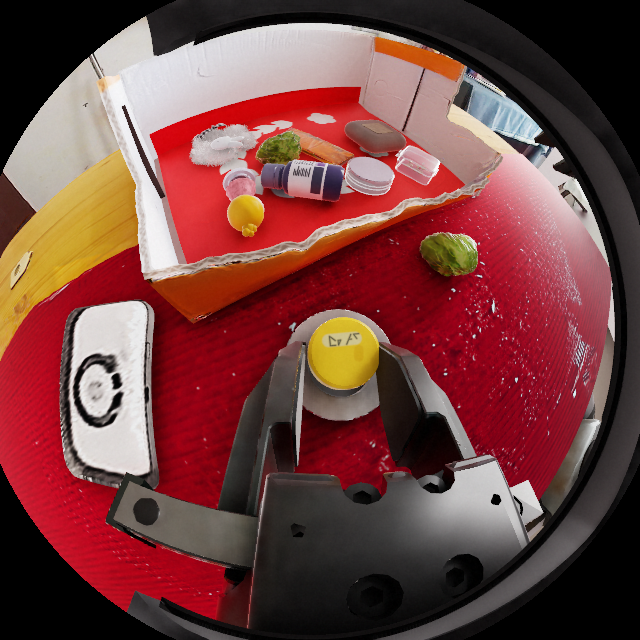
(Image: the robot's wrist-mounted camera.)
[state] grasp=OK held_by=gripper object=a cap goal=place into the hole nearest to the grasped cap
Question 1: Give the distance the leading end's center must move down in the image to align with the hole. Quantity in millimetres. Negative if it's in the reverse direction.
2.6

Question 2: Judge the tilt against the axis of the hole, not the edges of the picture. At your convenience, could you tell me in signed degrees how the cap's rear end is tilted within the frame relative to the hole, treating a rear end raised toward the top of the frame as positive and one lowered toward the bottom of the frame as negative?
-4°

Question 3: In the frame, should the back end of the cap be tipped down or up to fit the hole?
up
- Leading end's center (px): (341, 355)
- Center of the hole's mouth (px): (341, 362)
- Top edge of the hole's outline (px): (340, 329)
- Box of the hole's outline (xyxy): [307, 330, 374, 397]
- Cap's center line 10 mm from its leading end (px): (344, 352)
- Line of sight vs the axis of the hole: 14°
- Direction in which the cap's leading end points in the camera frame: [-0.03, 0.28, 0.96]

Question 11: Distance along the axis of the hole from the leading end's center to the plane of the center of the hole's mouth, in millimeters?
Unclear from nearly end-on: probably 0 to 6 mm. A side view would help.
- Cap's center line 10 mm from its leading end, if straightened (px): (345, 351)
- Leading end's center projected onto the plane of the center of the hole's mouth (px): (340, 357)
